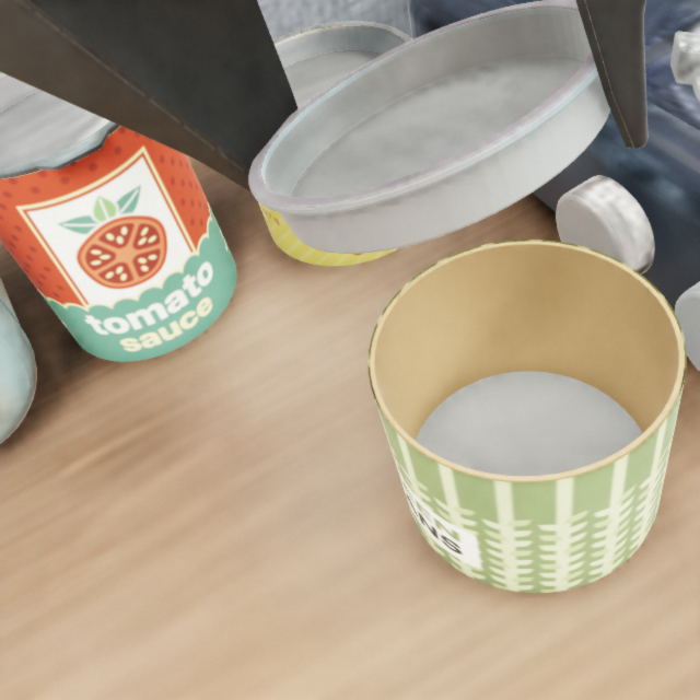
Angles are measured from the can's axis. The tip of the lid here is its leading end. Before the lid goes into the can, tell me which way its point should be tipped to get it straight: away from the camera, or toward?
Away

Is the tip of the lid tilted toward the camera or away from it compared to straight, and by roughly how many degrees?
Toward the camera, 12°

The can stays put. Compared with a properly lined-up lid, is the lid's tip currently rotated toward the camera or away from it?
The tip is rotated 12° toward the camera.

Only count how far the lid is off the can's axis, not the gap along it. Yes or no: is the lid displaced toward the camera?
No

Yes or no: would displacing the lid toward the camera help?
Yes

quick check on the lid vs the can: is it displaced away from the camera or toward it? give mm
away from the camera, 11 mm

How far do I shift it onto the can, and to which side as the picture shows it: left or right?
11 mm to the right

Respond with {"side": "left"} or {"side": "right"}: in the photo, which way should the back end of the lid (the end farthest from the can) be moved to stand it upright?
{"side": "right"}

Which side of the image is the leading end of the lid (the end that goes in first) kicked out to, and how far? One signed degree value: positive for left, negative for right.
-14°

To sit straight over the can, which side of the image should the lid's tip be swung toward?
Left
